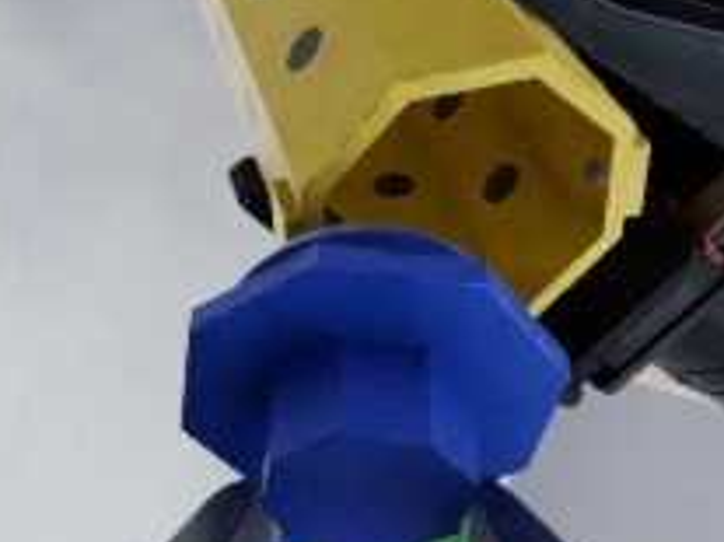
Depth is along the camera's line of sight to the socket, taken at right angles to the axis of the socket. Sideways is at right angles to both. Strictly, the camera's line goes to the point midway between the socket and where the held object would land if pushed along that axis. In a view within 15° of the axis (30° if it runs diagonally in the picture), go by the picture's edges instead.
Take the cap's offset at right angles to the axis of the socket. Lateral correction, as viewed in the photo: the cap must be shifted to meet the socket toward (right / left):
Right

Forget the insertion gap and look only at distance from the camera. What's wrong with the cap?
Too far from the camera.

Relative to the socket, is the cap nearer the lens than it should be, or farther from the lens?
Farther

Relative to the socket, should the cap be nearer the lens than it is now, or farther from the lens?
Nearer

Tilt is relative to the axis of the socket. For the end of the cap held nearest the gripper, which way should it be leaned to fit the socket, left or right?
right

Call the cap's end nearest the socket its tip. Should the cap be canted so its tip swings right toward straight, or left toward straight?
Left

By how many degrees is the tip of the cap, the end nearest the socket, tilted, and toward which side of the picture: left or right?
16° to the right
